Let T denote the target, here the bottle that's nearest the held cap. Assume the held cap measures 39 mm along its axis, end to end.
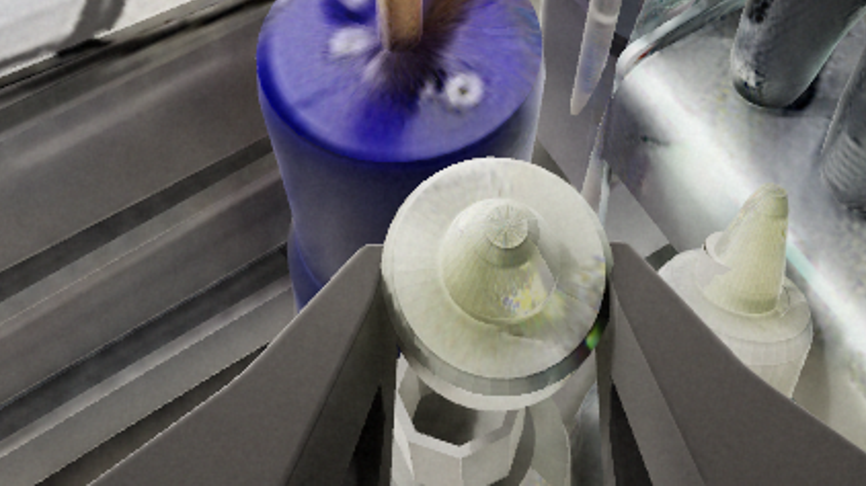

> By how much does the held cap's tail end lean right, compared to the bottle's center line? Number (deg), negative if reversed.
0
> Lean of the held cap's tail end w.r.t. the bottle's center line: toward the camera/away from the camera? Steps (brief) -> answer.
Lower end at (491, 308)
30 mm back along its center line: (495, 246)
If it were straight, that would be at (494, 168)
The difference has a component of 72.3 px toward the camera
At about 10.05 px/mm, that's 72.3 / 10.05 = 7.2 mm
Its tail end leans asin(7.2 / 30) = 14° that way, so its lower end points away from the camera
So: Toward
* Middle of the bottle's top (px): (456, 388)
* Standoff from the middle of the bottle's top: 24.0 mm
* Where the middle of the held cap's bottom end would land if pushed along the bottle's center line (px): (490, 384)
